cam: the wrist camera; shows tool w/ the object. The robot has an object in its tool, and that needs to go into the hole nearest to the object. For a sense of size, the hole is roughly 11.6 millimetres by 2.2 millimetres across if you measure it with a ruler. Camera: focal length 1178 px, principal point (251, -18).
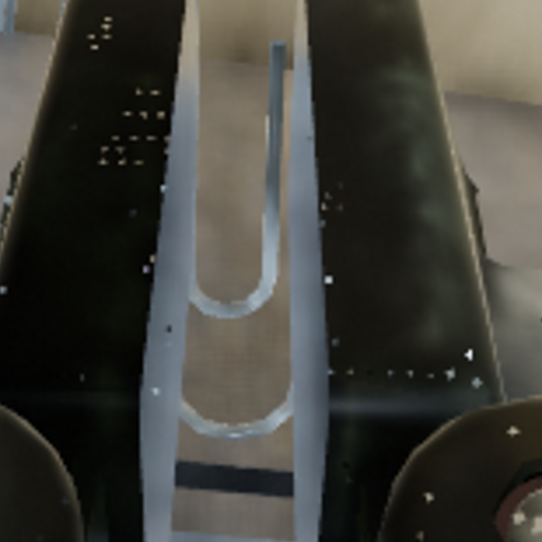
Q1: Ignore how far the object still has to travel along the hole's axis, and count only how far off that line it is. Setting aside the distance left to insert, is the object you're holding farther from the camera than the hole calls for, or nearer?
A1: Farther
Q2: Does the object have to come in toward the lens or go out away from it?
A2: in
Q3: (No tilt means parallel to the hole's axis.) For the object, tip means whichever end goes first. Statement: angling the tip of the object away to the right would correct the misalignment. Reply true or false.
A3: false
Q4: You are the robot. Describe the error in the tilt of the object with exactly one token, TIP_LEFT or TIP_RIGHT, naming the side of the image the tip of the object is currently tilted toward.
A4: TIP_RIGHT
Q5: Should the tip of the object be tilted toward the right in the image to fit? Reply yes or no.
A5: no
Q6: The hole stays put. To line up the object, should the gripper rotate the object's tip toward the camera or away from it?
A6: Rotate the tip 12° away from the camera.
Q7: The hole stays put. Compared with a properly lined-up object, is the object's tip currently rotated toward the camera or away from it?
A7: The tip is rotated 12° toward the camera.
